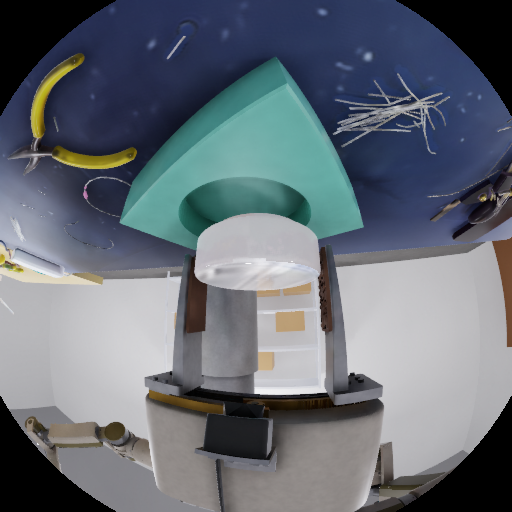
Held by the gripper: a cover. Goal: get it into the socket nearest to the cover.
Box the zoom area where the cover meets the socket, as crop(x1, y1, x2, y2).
crop(90, 100, 330, 340)
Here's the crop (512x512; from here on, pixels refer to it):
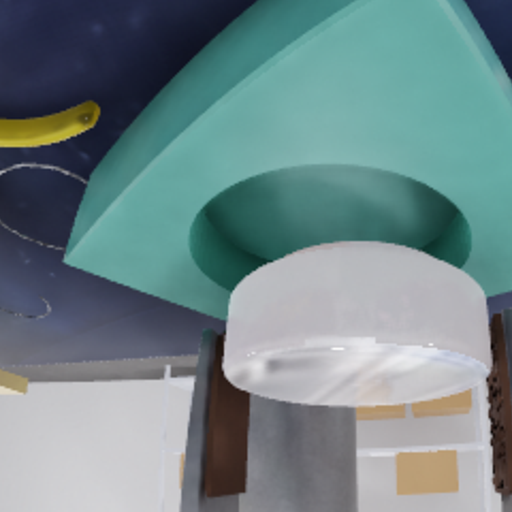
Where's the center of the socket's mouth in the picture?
(330, 258)
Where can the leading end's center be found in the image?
(358, 292)
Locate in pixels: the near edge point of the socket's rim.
(323, 163)
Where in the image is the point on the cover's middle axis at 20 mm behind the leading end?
(358, 352)
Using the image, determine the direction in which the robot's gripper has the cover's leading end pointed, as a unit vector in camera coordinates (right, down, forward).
[0.00, -0.94, 0.34]
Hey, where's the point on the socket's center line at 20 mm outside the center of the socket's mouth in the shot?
(329, 324)
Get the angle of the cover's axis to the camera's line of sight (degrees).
65
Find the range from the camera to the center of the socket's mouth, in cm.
12.3 cm
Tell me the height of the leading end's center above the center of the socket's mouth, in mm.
3.1
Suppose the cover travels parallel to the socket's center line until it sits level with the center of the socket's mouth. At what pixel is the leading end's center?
(357, 283)
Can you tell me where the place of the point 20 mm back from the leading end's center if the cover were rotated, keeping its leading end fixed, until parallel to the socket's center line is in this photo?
(359, 353)
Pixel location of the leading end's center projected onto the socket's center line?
(330, 268)
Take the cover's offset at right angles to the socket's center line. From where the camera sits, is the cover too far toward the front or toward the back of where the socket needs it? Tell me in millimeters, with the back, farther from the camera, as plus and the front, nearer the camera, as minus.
+16.7 mm
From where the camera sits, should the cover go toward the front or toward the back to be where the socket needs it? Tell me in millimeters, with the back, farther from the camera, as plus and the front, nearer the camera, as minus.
-16.7 mm
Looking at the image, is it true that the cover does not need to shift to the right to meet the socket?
Yes
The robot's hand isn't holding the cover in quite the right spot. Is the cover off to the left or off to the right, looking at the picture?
It's off to the right.
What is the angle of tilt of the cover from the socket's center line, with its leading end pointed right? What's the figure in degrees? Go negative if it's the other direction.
1
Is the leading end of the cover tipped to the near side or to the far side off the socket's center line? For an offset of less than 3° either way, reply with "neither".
neither
